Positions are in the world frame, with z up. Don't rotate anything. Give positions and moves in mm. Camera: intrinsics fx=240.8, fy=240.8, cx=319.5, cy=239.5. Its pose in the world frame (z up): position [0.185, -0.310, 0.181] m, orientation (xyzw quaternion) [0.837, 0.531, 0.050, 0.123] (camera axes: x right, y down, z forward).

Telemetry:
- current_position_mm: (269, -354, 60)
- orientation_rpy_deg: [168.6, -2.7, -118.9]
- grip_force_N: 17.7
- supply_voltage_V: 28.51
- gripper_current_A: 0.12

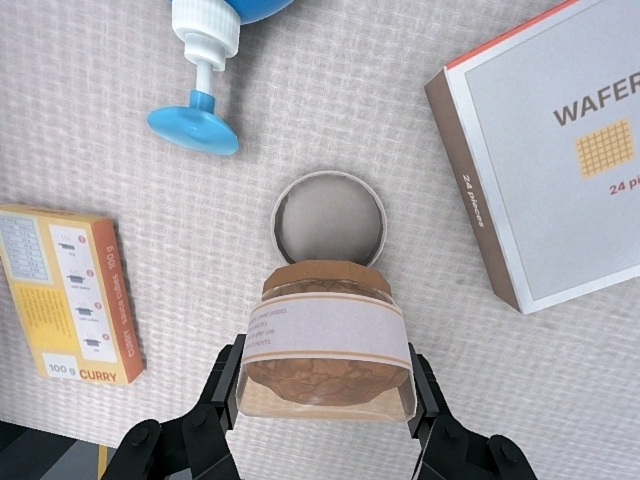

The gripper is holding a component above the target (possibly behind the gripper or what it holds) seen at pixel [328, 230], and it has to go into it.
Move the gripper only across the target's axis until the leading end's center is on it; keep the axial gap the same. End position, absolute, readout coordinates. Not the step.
(241, -340, 60)

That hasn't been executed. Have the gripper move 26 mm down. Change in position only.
(0, 0, -26)
